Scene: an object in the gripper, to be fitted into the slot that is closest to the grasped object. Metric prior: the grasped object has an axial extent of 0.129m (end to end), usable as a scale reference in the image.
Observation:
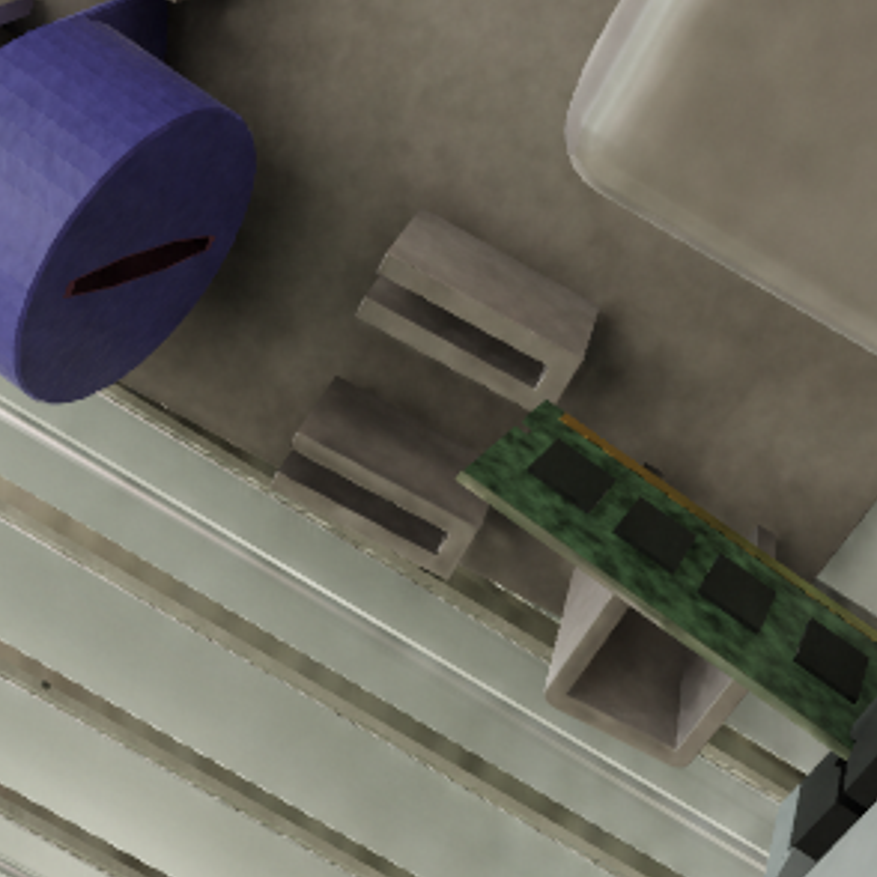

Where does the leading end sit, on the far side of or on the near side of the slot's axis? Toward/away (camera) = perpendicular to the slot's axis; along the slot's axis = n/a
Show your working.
Leading end at (504, 435), slot at (145, 263)
Gap along the axis ≈ 61.8 mm
Pushed straight in, it lands at (144, 181)
Its miss has a component of 48.2 px to the near side
Scale that way ≈ 3.05 px/mm
Offset = 48.2 / 3.05 = 15.8 mm
Answer: Near side
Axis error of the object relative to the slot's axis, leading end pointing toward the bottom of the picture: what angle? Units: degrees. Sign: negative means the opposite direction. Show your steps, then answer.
Leading end at (504, 435)
50 mm back along its center line: (816, 657)
If it were straight, that would be at (816, 657)
The difference has a component of 0.8 px toward the bottom of the picture
At about 7.73 px/mm, that's 0.8 / 7.73 = 0.1 mm
Its tail end leans asin(0.1 / 50) = 0° that way
Answer: 0
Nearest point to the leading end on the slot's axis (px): (476, 500)
